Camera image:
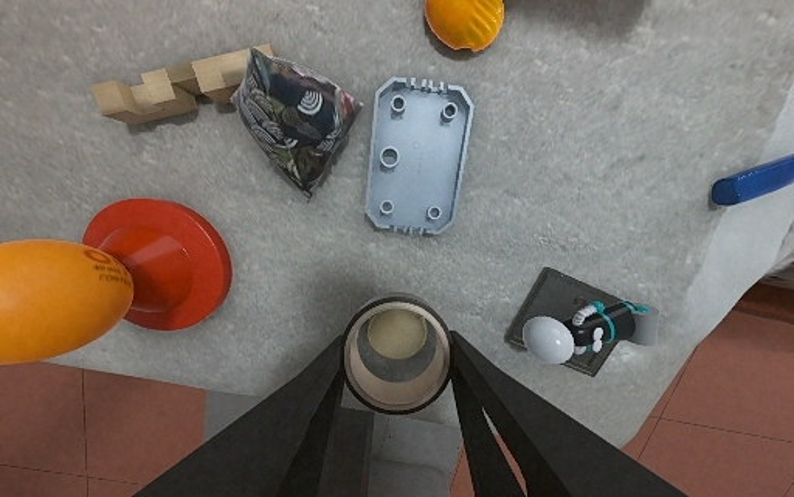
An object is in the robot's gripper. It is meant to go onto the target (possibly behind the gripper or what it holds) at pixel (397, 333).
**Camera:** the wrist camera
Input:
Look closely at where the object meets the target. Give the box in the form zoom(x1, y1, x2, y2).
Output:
zoom(310, 250, 470, 410)
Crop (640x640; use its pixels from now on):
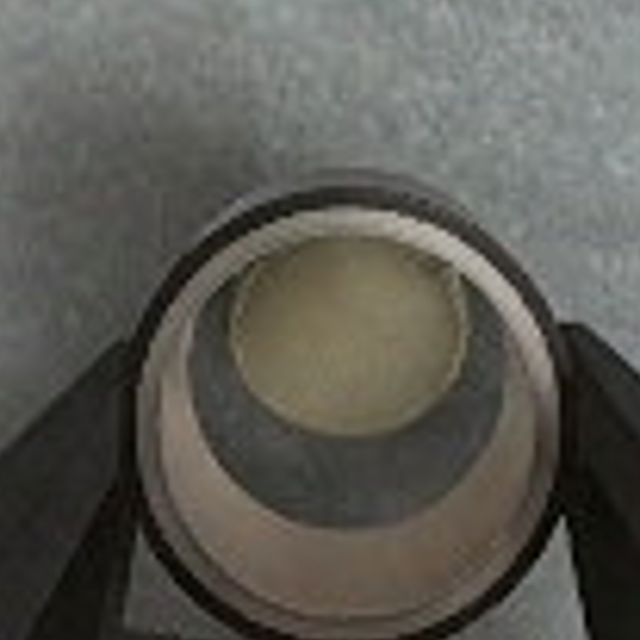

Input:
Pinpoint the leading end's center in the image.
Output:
(347, 365)

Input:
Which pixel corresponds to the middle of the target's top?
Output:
(348, 335)

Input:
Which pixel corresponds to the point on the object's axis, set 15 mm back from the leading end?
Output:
(348, 415)

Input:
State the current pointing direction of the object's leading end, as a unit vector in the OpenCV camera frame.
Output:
[0.00, 0.05, 1.00]

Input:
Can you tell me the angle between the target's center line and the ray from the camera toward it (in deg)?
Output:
31.6 degrees

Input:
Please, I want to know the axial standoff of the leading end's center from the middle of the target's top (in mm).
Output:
7.6 mm

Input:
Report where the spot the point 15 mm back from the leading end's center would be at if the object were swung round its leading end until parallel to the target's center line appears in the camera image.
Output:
(350, 448)

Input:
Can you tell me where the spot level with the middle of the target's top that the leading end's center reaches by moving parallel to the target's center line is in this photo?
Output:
(346, 331)

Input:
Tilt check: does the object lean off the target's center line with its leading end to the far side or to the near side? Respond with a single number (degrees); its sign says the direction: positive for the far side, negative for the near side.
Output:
14.3

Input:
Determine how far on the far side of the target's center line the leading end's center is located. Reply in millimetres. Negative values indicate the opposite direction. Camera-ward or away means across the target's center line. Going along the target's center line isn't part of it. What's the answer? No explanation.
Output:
-0.5
